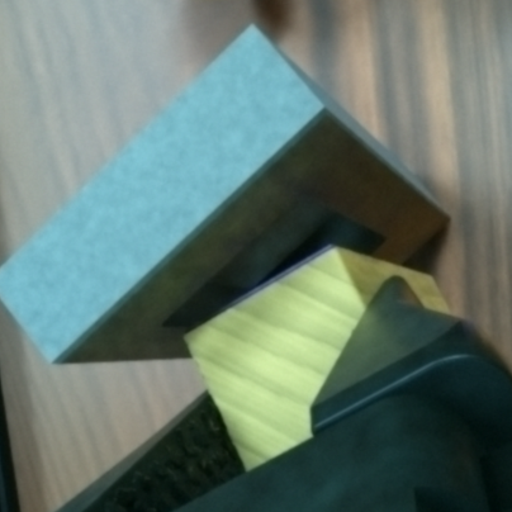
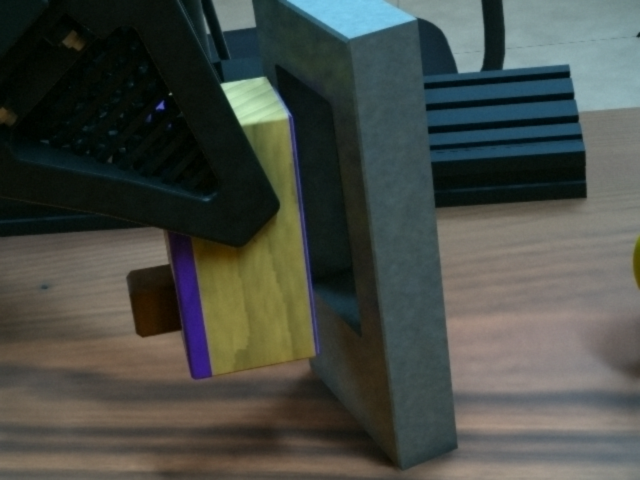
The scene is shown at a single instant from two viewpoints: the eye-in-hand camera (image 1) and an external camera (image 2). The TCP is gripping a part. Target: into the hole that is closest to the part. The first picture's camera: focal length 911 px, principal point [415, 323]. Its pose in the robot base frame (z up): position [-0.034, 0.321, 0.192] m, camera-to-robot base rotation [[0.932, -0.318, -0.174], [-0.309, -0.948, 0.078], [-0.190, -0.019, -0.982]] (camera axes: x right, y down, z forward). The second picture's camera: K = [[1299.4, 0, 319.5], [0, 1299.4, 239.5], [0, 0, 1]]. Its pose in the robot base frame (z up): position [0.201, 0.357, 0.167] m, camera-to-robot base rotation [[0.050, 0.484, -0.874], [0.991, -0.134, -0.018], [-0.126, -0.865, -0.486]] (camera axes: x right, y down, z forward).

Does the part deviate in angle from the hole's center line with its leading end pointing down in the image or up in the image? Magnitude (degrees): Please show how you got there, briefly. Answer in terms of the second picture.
Leading end at [294, 216]
30 mm back along its center line: [173, 237]
If it were straight, that would be at [181, 254]
The difference has a component of 18.4 px up in the image
At about 4.16 px/mm, that's 18.4 / 4.16 = 4.4 mm
Its tail end leans asin(4.4 / 30) = 8° that way, so its leading end points down in the image
=> Down, 8°
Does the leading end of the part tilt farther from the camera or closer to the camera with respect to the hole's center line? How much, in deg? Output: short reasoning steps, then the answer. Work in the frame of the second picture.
If it were straight, the part would be seen about 72° from end-on
It's seen about 83° from end-on
Its tail end leans 83 - 72 = 11° farther from the camera, so its leading end points closer to the camera
=> Closer, 11°
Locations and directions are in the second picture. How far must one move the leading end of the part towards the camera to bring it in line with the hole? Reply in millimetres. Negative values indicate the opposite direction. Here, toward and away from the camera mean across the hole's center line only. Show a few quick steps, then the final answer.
The second picture: leading end at [294, 216], hole at [318, 201]
The first picture: leading end at [323, 297], hole at [292, 275]
Let g be the gap along the axis, d the offset away from the second picture's camera, and s the offset downward in the second picture
s ≈ 1.5 mm
In the second picture it looks 6.7 mm out along the axis: 0.95 g + 0.32 d = 6.7
In the first picture it looks 1.9 mm across the axis (right is positive): -0.76 d + 0.66 s = 1.9
Solving: g = 7.5 mm, d = -1.2 mm
=> -1.2
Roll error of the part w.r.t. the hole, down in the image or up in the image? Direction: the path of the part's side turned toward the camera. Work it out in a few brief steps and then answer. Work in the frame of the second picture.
Across its leading end, its midline runs from [280, 93] to [307, 328]
Matched to the hole, that would run from [282, 96] to [306, 325]
So it's rolled about 3° up in the image
=> Up
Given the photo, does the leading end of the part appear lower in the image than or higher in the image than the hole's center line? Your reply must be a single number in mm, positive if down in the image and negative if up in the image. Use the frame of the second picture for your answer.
1.5
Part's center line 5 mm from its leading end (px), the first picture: [334, 320]
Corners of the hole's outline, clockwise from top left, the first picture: [158, 326], [301, 194], [388, 238], [286, 330]
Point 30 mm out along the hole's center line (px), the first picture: [388, 390]
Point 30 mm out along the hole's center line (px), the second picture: [206, 239]
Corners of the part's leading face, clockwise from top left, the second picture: [269, 74], [293, 114], [320, 358], [296, 301]
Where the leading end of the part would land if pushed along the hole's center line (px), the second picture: [322, 207]
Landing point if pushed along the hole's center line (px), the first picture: [300, 269]
